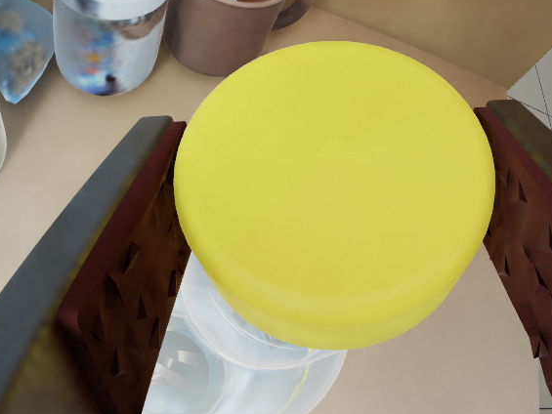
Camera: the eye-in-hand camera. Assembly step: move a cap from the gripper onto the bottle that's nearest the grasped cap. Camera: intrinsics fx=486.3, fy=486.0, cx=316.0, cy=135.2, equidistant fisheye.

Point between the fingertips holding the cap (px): (332, 163)
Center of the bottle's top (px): (295, 256)
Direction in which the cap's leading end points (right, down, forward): [0.03, 0.56, 0.83]
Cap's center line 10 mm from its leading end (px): (334, 181)
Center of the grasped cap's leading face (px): (334, 214)
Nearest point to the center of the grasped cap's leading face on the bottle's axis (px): (336, 218)
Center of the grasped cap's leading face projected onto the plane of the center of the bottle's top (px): (294, 252)
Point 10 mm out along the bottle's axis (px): (317, 236)
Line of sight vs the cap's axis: 25°
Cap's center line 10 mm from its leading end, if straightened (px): (365, 183)

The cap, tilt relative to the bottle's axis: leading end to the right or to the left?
Right

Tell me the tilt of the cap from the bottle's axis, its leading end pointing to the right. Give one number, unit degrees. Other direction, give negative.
24

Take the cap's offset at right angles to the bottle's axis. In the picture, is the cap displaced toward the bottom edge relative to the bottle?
No

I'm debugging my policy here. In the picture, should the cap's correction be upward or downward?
Downward
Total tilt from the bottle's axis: 24°
